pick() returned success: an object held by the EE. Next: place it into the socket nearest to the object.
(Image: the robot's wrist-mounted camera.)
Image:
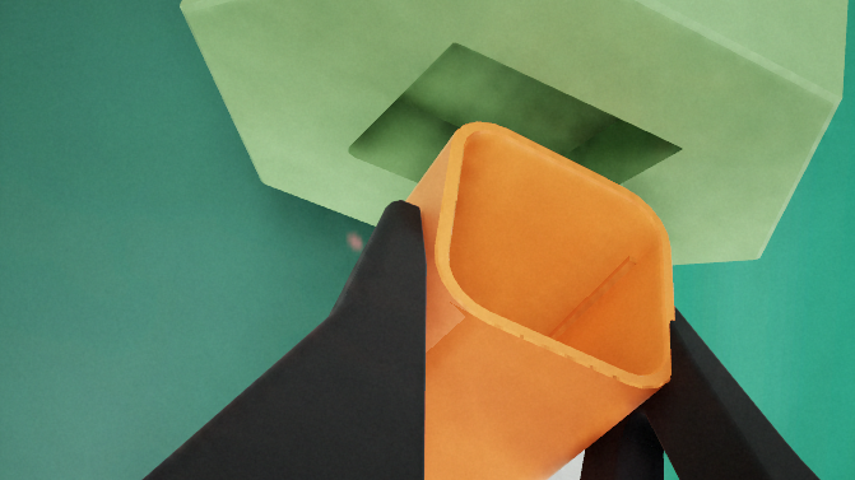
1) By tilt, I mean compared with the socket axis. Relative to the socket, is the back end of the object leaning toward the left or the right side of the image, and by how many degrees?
Toward the right side, 3.9 degrees
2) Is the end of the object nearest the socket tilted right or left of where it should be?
left
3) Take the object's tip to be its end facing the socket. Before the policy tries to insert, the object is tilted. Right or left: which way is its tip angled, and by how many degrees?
Left, 3.9 degrees
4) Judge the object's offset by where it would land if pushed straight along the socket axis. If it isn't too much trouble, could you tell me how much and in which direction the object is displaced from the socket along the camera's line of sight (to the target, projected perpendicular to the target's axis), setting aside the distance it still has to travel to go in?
6.3 mm away from the camera
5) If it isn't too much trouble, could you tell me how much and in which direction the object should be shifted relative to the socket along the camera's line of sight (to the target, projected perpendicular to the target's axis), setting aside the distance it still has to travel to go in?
6.3 mm toward the camera
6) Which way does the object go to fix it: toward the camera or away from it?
Toward the camera, 6.3 mm.
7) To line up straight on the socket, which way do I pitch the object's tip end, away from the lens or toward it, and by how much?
Toward the lens, 21.8°
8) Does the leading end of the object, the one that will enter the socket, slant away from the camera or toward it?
away
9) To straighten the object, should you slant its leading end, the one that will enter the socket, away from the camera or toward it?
toward
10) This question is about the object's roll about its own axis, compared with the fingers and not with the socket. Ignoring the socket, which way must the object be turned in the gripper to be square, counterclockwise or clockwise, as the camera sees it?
It must be turned counterclockwise in the gripper.
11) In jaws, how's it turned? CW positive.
+5.3°
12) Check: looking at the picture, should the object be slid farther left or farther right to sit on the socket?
Farther left
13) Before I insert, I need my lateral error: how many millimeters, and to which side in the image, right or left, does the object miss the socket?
1.9 mm, right
